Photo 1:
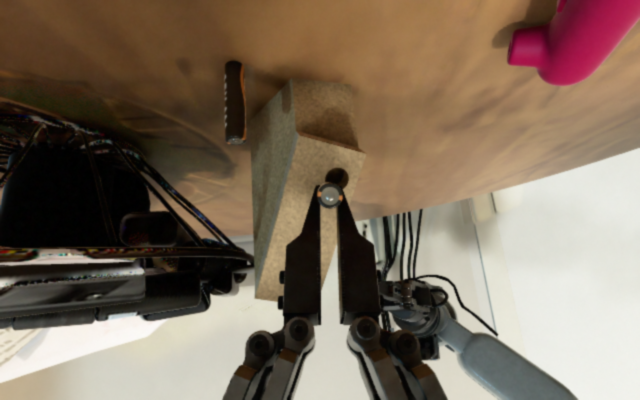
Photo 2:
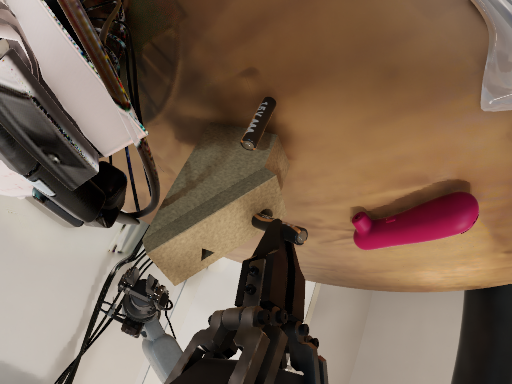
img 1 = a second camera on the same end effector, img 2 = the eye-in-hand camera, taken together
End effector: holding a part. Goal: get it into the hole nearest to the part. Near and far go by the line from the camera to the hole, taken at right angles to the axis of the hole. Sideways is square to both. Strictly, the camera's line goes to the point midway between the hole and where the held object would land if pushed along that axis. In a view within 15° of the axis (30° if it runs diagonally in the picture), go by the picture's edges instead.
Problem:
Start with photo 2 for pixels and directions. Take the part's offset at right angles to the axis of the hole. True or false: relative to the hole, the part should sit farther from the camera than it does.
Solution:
True

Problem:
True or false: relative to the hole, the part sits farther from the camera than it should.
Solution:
False

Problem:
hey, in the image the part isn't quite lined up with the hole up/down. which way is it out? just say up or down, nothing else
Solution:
down

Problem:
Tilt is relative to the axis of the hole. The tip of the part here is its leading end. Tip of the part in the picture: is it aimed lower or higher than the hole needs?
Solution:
lower

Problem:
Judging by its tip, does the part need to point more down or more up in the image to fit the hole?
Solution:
up

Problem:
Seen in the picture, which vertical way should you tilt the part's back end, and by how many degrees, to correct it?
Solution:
Down, 15°
